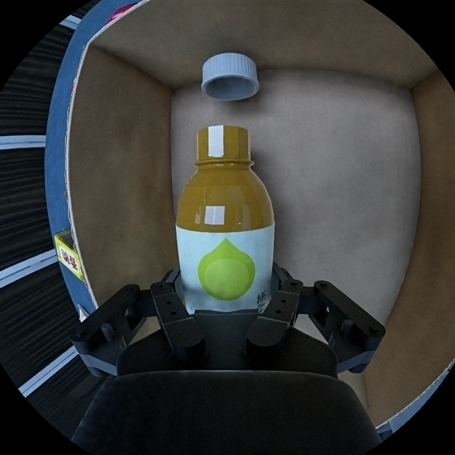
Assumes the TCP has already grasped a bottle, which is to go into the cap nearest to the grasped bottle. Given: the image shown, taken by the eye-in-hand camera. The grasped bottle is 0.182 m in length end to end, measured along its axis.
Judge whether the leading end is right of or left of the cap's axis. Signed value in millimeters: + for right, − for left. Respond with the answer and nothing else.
-6.1
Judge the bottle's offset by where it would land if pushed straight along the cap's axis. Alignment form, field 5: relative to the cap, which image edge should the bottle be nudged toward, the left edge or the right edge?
Right edge
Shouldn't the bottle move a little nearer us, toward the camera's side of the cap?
No
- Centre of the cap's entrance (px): (230, 89)
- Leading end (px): (223, 133)
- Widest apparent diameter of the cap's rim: 51 px
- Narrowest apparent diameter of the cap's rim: 23 px
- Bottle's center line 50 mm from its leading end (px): (224, 206)
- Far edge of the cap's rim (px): (230, 99)
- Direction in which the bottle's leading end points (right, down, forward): [-0.02, -0.97, -0.23]
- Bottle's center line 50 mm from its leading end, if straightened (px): (225, 206)
